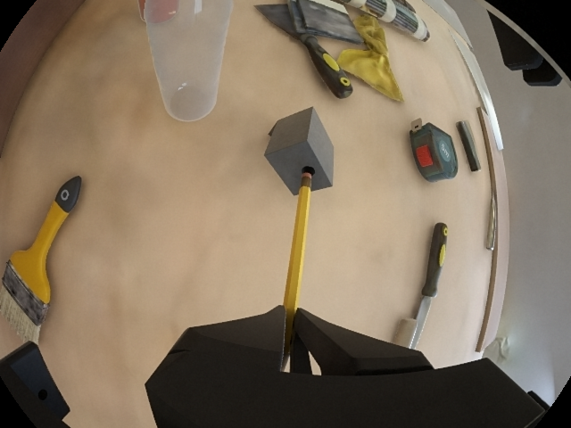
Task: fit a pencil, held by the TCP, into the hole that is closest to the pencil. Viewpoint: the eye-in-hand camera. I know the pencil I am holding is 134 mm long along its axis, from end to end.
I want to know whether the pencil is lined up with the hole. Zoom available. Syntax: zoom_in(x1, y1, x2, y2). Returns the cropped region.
zoom_in(260, 130, 360, 230)
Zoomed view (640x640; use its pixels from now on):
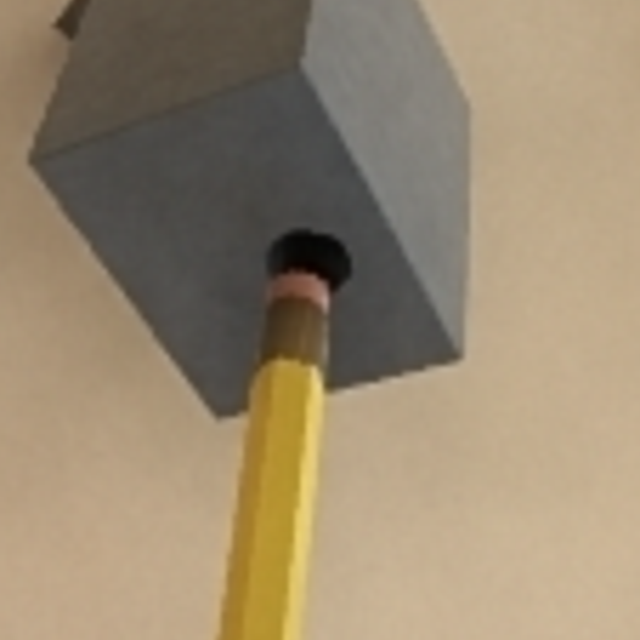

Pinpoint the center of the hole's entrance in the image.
[308, 264]

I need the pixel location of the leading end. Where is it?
[298, 291]

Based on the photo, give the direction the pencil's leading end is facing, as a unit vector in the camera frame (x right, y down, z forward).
[0.14, -0.80, 0.58]

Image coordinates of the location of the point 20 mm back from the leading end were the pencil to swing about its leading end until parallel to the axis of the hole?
[278, 420]

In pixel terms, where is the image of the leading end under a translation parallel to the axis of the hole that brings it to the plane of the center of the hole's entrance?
[305, 251]

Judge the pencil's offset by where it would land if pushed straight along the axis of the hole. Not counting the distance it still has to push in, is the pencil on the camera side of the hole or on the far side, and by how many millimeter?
On the camera side, 1.9 mm.

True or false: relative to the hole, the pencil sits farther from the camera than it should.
False

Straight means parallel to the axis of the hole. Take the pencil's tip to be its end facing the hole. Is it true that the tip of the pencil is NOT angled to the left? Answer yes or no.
no

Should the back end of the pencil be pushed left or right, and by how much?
Left, 2°

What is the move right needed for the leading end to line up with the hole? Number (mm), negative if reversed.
0.6

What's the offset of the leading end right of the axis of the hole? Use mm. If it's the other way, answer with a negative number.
-0.6

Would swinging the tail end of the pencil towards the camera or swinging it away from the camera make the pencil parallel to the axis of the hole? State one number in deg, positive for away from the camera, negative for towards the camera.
-1

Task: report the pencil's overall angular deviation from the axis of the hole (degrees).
2
